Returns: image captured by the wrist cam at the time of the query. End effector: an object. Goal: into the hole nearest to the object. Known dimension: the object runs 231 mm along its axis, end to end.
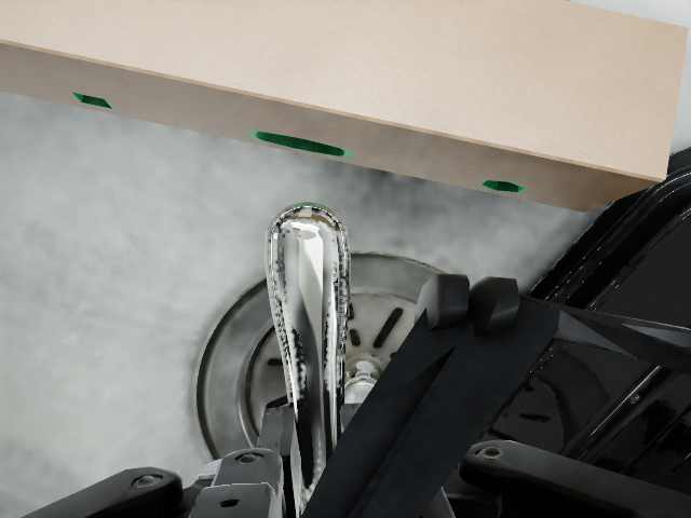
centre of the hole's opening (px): (300, 144)
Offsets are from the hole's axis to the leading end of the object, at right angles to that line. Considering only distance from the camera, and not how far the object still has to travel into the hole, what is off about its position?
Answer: It is too far from the camera
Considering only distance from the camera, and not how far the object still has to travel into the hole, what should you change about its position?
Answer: Move it closer to the camera
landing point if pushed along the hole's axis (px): (315, 149)
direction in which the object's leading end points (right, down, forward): [-0.05, -1.00, -0.08]
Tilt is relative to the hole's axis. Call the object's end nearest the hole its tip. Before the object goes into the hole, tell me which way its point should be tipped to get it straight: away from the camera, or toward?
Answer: Away
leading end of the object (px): (304, 201)
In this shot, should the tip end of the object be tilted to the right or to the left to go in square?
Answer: It should be tilted to the right.
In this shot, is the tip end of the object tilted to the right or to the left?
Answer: It's tilted to the left.
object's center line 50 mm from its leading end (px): (316, 403)
